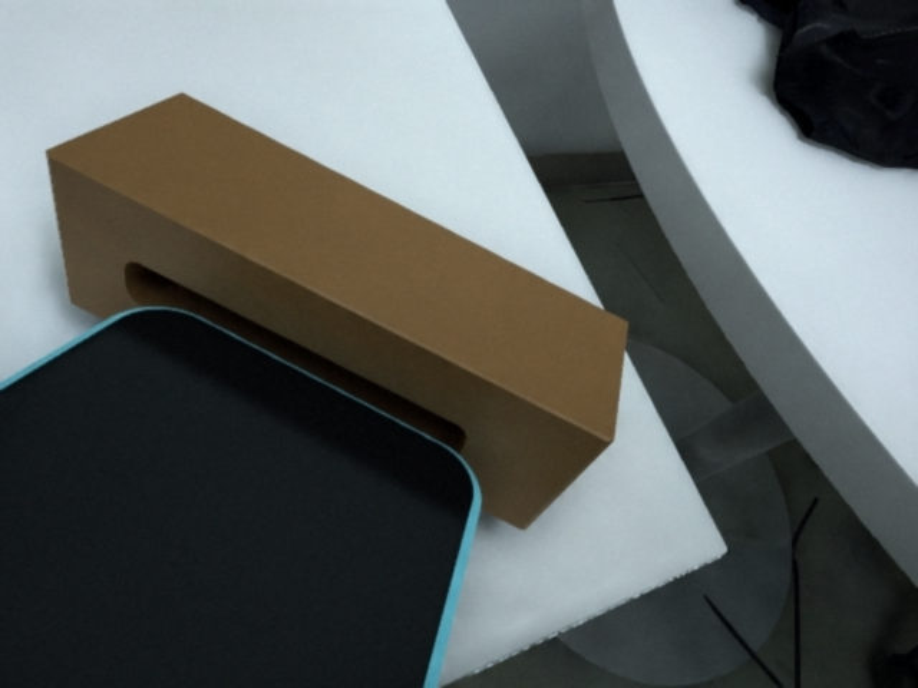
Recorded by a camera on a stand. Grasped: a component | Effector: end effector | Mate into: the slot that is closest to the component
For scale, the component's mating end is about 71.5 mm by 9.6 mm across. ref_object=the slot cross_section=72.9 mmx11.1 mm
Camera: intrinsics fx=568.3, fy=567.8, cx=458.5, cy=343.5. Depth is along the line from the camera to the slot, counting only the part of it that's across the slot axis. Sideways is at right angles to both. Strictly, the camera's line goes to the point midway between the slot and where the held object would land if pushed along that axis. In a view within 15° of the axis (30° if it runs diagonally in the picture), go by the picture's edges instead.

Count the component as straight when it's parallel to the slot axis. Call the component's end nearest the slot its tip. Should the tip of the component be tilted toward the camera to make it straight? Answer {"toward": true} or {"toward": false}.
{"toward": true}

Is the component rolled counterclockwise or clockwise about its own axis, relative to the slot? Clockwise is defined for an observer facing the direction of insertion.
clockwise

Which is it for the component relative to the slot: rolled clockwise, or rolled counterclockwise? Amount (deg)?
clockwise, 1.8°

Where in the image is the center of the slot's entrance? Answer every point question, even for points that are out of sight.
[295, 363]

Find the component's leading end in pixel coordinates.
[319, 392]

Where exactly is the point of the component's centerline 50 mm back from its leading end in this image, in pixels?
[141, 628]

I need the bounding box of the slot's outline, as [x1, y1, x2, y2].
[124, 267, 465, 454]

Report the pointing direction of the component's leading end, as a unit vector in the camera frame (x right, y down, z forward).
[0.20, -0.47, 0.86]

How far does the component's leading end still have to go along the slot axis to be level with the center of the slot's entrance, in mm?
3.0 mm

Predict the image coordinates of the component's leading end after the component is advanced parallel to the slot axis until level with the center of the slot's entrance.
[326, 381]
